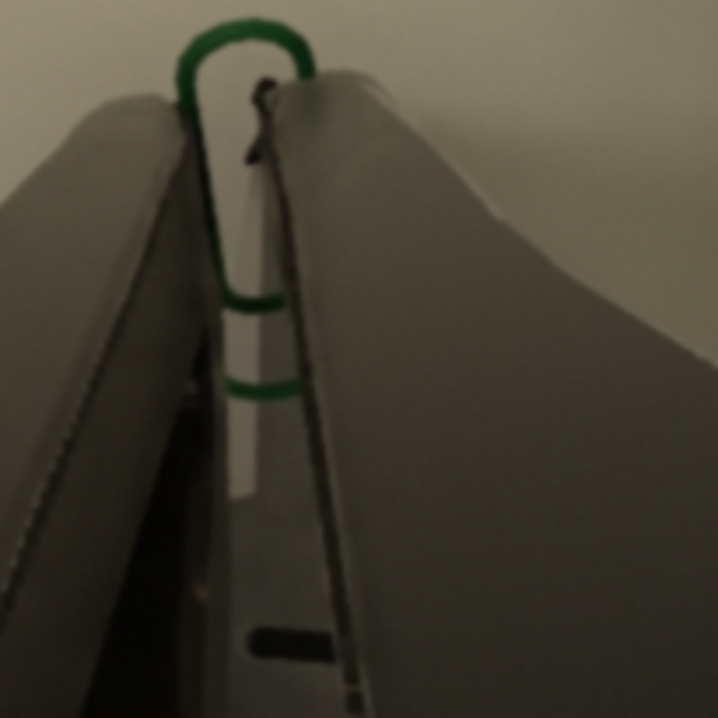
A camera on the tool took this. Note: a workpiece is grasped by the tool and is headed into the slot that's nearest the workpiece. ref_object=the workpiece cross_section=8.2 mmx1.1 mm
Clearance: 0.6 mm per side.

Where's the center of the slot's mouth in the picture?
(324, 647)
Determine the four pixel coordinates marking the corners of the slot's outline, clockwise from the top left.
(245, 624), (401, 638), (404, 670), (245, 657)
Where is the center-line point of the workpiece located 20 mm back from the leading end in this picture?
(248, 175)
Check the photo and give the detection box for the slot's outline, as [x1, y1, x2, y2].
[245, 624, 404, 670]
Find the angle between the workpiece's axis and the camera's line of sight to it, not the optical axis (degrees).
34
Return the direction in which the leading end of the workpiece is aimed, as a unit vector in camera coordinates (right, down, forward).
[0.11, 0.71, 0.69]
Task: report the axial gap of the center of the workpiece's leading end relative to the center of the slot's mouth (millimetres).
13
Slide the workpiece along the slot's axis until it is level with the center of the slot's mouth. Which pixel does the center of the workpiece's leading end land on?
(248, 539)
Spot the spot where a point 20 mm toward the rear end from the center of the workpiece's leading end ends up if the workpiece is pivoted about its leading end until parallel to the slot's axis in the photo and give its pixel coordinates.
(336, 135)
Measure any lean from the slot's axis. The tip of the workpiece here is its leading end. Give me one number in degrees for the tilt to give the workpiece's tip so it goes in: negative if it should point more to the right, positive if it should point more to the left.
+11°
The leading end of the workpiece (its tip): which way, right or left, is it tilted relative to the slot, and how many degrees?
Right, 11°
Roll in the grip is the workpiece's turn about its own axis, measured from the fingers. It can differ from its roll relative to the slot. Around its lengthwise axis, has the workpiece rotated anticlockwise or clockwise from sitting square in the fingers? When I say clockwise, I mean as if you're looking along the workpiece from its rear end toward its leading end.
Anticlockwise
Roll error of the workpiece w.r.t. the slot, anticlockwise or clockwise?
Anticlockwise
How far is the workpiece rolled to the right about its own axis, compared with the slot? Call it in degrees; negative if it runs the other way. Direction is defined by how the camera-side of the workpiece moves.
8
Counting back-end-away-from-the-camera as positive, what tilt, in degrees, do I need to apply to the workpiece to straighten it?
12 degrees
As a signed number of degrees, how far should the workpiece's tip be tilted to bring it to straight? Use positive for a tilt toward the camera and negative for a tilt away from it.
+12°
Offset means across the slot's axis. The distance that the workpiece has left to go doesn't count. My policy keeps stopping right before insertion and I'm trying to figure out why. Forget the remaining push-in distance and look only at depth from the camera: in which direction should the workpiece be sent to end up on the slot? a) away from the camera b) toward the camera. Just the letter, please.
b
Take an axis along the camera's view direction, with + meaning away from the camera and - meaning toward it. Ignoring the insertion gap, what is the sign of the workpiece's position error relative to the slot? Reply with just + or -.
+
